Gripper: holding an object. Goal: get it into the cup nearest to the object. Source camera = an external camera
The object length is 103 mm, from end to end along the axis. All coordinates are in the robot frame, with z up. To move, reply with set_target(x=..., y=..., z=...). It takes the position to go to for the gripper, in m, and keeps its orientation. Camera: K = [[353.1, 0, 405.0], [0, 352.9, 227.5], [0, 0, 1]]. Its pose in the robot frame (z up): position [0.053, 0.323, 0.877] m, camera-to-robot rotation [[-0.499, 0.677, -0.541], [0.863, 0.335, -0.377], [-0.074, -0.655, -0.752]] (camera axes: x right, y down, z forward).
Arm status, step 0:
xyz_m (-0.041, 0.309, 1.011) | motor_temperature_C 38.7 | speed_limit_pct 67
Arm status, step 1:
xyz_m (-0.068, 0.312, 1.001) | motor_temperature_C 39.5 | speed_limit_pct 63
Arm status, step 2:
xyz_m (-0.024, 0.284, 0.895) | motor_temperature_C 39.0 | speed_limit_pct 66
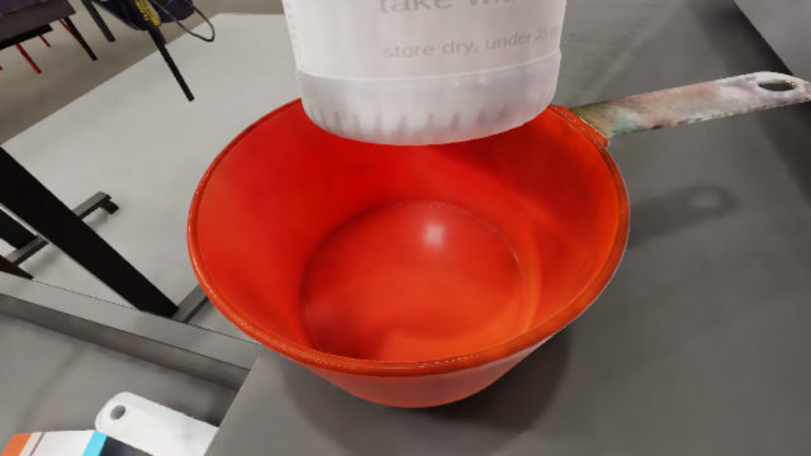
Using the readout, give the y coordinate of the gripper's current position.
0.284 m
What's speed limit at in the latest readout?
66%
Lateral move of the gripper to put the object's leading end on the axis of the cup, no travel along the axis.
set_target(x=-0.013, y=0.283, z=0.895)
